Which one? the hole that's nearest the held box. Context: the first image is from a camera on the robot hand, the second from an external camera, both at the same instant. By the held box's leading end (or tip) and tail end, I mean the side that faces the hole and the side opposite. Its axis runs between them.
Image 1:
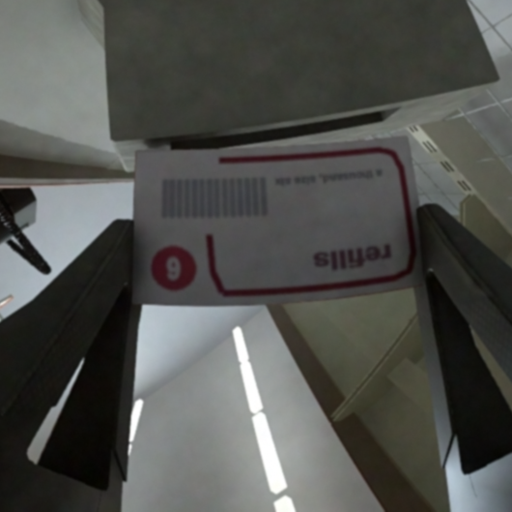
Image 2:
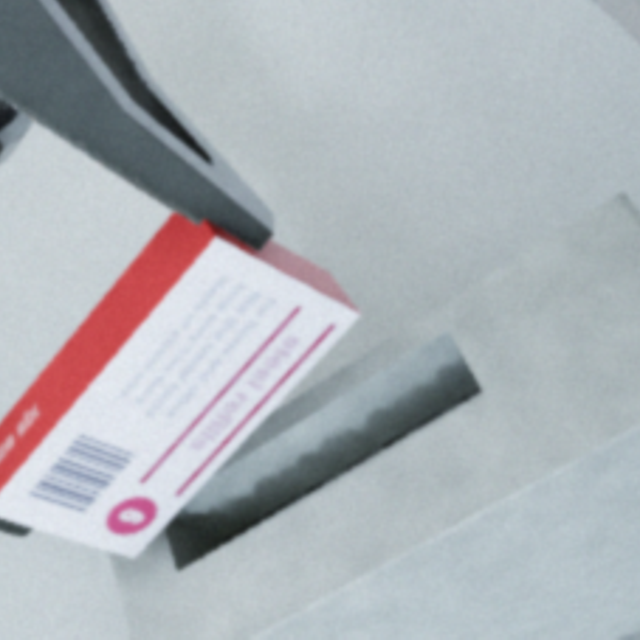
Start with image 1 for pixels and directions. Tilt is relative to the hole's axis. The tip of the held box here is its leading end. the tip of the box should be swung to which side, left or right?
left
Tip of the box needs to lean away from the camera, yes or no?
No
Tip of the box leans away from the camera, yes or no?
Yes
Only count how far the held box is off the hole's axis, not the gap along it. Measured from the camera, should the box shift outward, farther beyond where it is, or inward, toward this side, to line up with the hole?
Outward
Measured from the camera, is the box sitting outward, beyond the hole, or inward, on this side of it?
Inward
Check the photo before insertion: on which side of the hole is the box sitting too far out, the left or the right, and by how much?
The left, 6 mm
